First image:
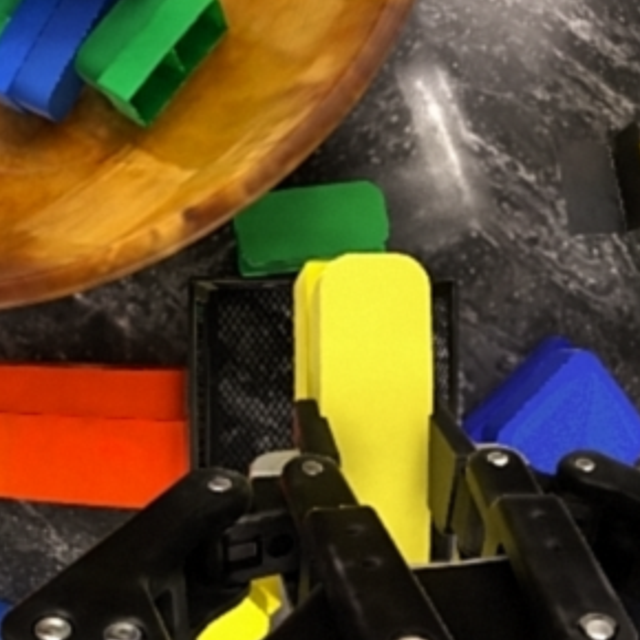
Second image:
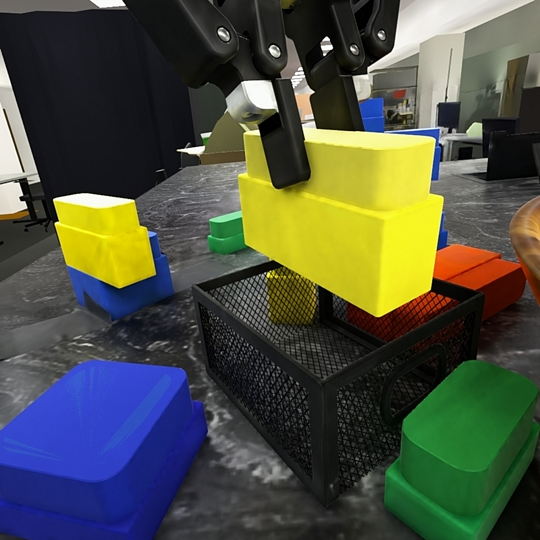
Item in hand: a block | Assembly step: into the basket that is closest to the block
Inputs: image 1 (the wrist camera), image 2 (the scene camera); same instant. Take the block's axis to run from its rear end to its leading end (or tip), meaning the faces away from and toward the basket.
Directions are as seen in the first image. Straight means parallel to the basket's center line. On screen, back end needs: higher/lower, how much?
Lower, 4°
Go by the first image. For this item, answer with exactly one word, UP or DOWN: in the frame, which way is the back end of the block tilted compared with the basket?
UP
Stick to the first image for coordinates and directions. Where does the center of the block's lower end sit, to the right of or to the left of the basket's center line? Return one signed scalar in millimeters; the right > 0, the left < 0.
4
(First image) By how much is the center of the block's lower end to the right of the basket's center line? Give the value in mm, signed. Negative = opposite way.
4
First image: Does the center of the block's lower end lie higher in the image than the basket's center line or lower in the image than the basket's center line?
Higher
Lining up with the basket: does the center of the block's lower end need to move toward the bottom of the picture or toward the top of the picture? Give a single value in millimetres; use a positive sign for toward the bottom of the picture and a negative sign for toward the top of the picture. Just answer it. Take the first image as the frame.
5
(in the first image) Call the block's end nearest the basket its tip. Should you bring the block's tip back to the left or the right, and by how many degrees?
The right, 2°
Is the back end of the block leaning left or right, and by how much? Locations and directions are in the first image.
Right, 2°
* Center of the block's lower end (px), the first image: x=341, y=421
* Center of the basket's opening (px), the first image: x=325, y=427
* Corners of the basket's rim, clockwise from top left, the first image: x=193, y=280, x=452, y=279, x=446, y=558, x=196, y=565
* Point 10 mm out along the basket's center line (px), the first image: x=328, y=432
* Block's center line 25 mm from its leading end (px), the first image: x=355, y=427
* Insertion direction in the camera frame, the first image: [0.02, 0.05, 1.00]
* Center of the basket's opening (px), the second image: x=323, y=289
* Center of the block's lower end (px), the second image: x=322, y=263
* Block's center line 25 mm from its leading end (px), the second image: x=322, y=212
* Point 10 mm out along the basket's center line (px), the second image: x=322, y=271
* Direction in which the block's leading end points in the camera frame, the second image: [0.07, 0.89, 0.45]
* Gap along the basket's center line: 17 mm
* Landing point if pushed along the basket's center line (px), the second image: x=323, y=294
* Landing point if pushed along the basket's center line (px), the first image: x=336, y=415
